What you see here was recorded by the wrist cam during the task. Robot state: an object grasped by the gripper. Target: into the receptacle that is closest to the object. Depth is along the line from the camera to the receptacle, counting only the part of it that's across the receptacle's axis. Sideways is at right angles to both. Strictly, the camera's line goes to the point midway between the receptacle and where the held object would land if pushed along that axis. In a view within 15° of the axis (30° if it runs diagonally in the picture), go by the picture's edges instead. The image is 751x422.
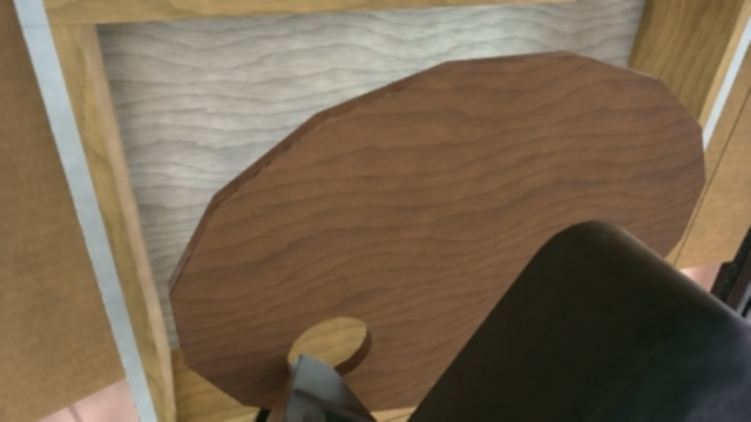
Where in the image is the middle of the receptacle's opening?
[452, 221]
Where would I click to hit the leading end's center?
[473, 251]
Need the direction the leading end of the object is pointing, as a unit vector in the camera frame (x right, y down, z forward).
[-0.38, -0.52, 0.77]
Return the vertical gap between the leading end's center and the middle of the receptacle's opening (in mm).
20.8 mm
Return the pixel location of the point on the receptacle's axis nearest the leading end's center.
[485, 259]
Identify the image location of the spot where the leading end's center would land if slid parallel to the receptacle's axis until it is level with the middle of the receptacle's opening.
[440, 213]
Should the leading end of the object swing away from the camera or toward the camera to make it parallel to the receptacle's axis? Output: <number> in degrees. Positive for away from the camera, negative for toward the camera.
1
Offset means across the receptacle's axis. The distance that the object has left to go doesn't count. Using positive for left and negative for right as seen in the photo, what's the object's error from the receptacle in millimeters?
+1.2 mm
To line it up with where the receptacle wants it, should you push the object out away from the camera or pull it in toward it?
Push out
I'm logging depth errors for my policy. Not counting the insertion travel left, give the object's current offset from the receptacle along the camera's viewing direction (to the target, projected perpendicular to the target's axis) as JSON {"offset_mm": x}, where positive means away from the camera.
{"offset_mm": -6.1}
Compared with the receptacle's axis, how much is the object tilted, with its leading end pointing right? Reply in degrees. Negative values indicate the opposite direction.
-1
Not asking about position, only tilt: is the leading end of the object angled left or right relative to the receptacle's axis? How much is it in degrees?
Left, 1°
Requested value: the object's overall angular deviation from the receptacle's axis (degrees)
1°
